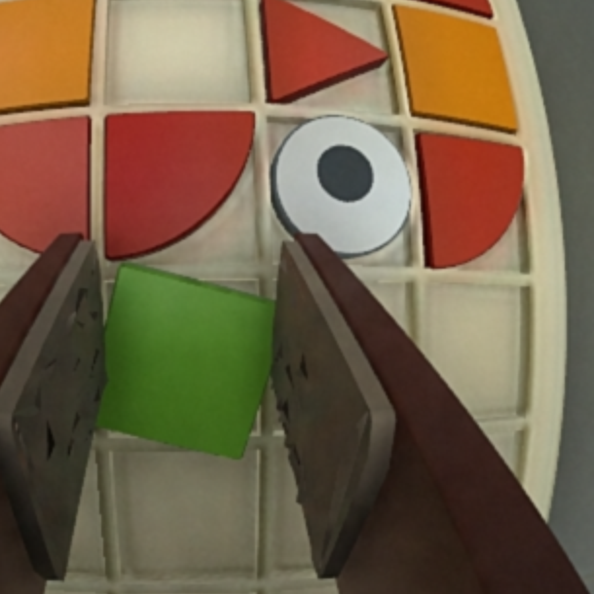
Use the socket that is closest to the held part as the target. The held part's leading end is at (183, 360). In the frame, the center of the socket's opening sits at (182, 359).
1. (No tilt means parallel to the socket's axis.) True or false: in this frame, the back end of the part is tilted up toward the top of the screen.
False
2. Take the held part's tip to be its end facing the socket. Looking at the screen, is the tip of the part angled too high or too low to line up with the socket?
Too high
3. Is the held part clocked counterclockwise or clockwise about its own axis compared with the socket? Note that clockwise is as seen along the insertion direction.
Clockwise
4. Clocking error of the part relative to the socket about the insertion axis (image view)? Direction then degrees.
CW 16 deg
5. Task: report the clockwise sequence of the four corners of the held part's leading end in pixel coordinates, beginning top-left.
(122, 260), (285, 303), (238, 449), (88, 413)
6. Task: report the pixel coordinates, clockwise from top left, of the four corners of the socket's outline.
(102, 279), (259, 277), (260, 436), (106, 438)
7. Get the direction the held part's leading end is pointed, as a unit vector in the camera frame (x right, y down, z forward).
[-0.02, -0.25, 0.97]
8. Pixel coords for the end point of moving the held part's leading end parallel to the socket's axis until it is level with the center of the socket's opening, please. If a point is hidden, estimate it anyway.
(184, 358)
